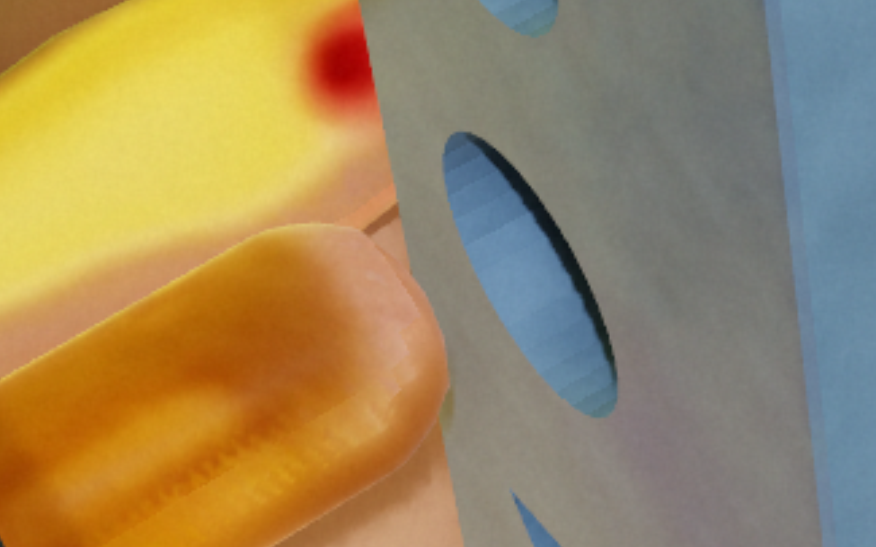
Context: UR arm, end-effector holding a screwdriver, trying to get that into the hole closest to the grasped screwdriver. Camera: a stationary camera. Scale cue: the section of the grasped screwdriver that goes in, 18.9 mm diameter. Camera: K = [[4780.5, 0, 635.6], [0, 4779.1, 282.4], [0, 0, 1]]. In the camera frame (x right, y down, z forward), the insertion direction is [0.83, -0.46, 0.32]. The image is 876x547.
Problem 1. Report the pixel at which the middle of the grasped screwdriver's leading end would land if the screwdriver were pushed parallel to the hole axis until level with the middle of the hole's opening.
(519, 242)

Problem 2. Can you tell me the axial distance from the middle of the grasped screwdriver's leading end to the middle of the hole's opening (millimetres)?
8

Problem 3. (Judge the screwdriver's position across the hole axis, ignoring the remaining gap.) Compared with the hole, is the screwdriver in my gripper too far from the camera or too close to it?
It's too close to the camera.

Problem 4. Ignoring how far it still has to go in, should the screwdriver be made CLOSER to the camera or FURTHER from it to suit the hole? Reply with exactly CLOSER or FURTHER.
FURTHER

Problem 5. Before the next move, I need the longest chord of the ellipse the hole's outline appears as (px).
321

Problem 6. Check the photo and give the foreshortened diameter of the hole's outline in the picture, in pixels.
95

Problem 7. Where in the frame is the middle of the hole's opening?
(529, 275)

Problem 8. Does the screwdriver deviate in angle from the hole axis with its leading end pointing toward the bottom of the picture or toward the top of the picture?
Up

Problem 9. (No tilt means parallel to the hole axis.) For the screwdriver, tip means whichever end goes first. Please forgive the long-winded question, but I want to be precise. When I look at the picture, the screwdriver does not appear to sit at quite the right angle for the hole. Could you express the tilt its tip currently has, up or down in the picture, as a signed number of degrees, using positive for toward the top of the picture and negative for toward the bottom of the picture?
+2°

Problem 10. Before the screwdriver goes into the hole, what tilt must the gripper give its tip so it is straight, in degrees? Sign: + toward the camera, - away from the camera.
-7°

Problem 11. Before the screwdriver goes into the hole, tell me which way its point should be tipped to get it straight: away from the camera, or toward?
Away

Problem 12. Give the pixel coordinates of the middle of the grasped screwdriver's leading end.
(424, 293)

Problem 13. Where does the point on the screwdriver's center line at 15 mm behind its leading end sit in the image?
(237, 404)
